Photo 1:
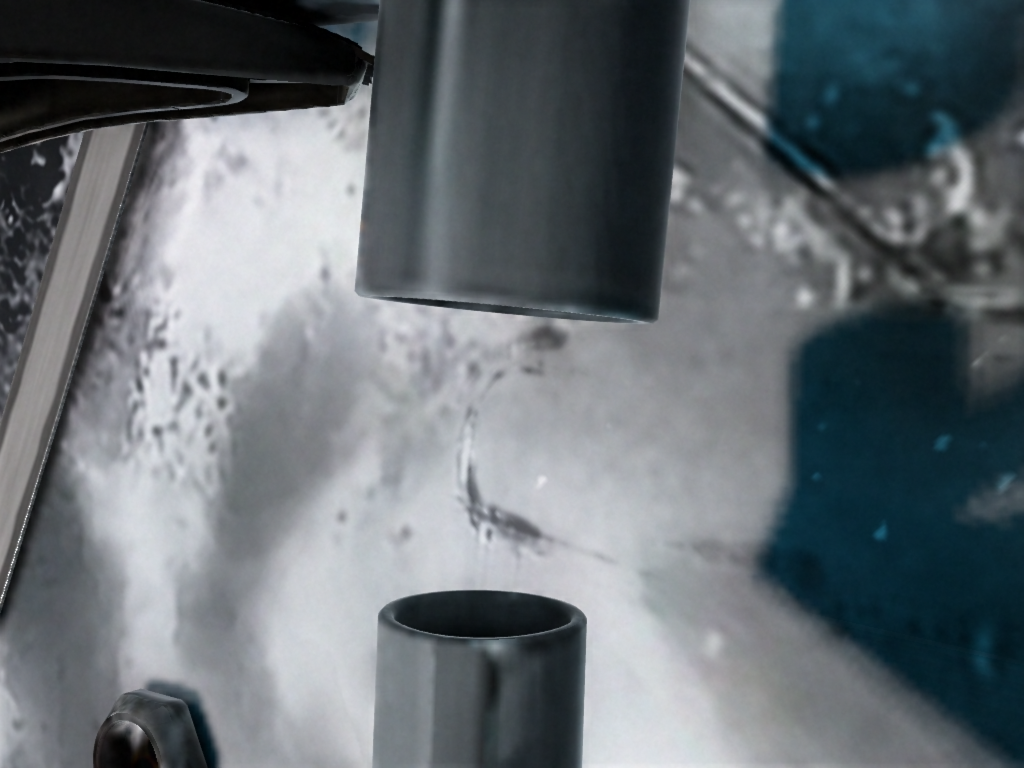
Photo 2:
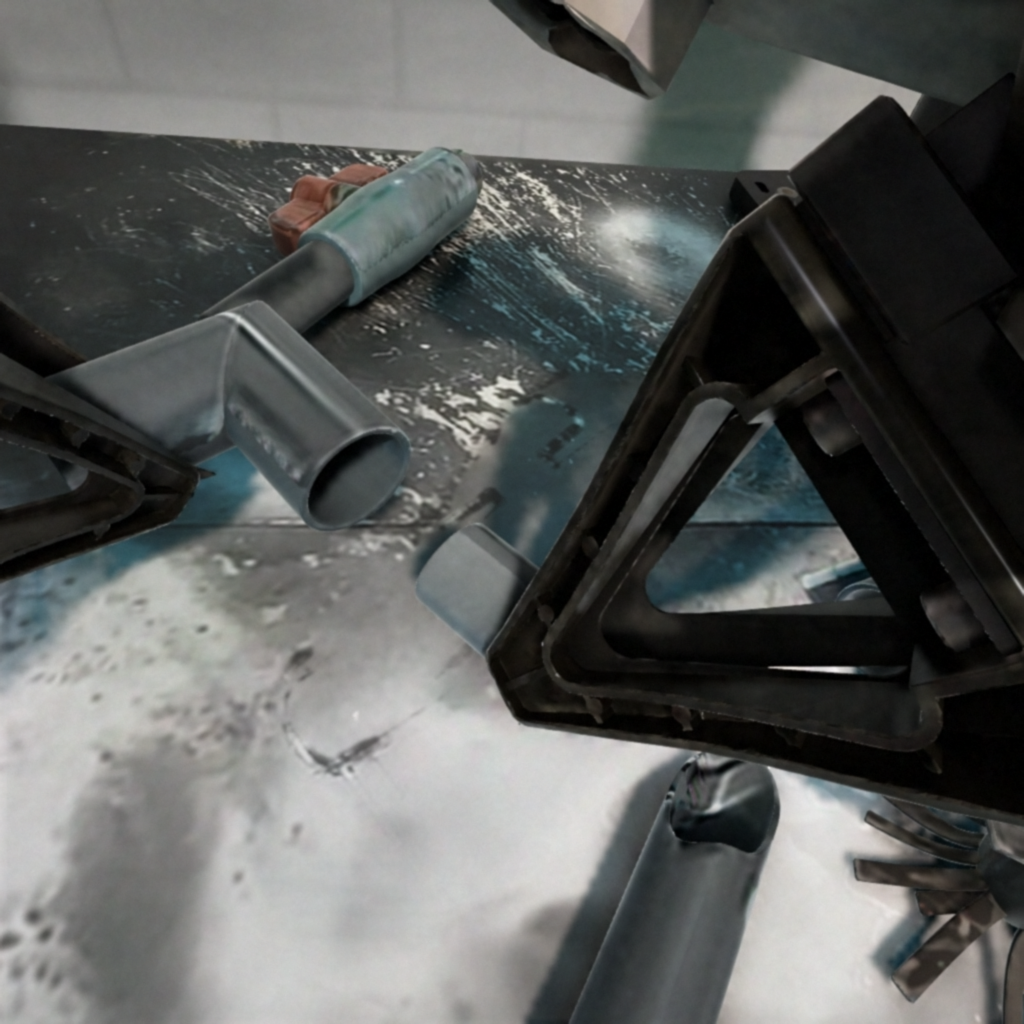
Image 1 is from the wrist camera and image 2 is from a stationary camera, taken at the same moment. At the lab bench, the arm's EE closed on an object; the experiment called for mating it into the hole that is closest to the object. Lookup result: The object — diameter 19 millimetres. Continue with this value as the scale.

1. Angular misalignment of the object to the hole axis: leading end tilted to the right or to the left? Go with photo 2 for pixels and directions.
Left

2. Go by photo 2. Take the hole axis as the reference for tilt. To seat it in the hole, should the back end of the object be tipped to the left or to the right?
left

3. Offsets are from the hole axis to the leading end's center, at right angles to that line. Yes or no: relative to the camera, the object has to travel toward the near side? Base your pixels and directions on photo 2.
No

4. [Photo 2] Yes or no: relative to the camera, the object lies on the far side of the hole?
No
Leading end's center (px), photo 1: (483, 608)
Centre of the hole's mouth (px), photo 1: (506, 309)
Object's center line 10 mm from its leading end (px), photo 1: (479, 718)
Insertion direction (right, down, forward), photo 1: [0.10, -0.99, -0.05]
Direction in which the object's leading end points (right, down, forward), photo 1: [0.03, -1.00, 0.02]
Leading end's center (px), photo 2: (449, 560)
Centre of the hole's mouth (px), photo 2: (359, 481)
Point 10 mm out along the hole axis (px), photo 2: (388, 511)
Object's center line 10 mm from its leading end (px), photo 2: (487, 591)
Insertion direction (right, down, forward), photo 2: [-0.68, -0.63, 0.37]
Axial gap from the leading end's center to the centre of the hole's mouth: 27.4 mm
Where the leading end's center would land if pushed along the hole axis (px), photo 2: (364, 474)
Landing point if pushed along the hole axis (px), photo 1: (512, 309)

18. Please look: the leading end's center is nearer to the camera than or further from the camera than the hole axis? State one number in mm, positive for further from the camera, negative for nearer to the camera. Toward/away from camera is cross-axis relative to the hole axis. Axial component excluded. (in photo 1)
-1.9

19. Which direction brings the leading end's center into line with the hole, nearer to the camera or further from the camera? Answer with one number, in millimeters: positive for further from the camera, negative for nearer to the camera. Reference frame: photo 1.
1.9
